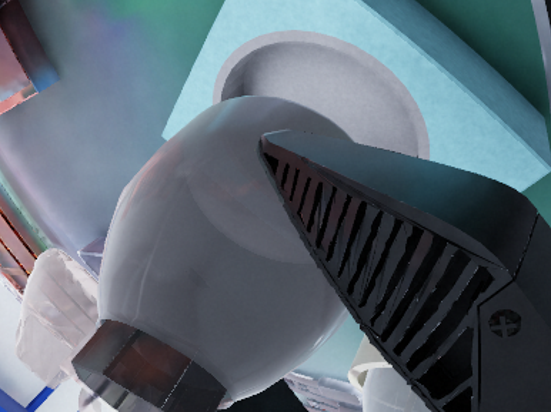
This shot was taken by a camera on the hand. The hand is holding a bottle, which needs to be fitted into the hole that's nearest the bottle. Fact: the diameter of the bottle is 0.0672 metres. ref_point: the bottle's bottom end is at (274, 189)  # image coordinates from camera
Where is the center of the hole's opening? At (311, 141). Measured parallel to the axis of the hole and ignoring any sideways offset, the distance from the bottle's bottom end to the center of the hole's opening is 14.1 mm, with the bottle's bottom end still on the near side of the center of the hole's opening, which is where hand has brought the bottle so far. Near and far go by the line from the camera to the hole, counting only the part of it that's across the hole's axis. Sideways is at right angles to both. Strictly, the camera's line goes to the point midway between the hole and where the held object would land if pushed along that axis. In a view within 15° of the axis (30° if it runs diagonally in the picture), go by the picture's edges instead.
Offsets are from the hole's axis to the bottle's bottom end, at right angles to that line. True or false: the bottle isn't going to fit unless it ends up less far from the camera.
True
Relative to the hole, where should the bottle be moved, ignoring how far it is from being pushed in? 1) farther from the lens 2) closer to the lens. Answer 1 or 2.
2
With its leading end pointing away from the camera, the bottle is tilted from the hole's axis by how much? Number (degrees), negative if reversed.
10
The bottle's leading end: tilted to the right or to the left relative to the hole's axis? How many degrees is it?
left, 3°
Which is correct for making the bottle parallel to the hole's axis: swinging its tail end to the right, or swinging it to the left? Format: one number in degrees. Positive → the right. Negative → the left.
-3
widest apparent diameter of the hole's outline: 212 px
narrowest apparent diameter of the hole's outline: 159 px
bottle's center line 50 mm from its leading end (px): (200, 309)
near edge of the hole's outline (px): (363, 62)
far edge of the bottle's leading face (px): (238, 242)
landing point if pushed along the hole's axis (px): (293, 162)
